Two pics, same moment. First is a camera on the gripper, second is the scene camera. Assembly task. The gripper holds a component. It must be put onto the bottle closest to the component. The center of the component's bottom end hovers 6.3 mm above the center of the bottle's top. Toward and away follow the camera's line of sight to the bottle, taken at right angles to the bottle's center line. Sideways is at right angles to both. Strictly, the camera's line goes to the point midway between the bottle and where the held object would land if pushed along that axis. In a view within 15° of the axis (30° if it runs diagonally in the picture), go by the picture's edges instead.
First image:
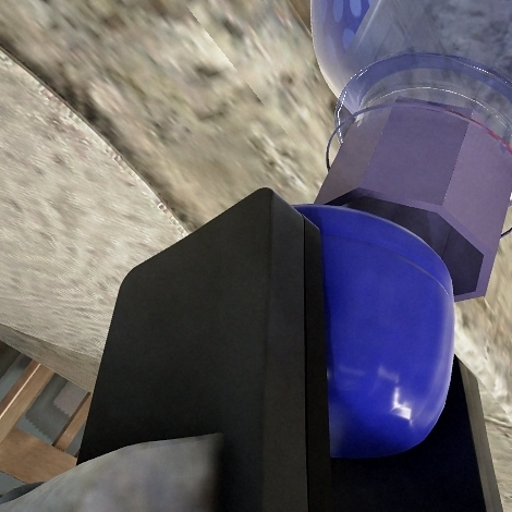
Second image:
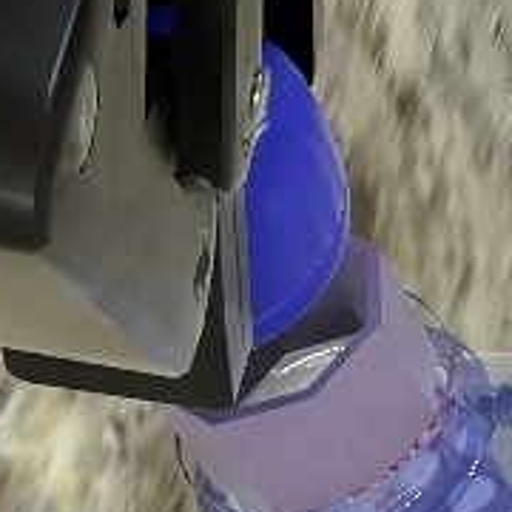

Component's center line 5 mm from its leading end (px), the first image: (326, 306)
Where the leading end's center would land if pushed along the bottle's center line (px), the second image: (225, 283)
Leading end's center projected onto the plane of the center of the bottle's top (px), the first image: (348, 235)

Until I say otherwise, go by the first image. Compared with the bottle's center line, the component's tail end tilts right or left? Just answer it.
Right

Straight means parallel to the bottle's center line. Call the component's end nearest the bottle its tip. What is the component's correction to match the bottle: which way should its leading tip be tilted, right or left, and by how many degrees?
Right, 11 degrees
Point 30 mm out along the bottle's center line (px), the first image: (321, 472)
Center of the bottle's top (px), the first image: (398, 253)

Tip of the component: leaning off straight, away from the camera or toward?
Away

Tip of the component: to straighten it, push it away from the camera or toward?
Toward
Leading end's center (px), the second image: (199, 241)
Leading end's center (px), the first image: (332, 273)

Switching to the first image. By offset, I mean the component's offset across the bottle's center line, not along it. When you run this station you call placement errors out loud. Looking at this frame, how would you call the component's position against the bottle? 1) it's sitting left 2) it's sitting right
1
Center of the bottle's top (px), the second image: (262, 317)
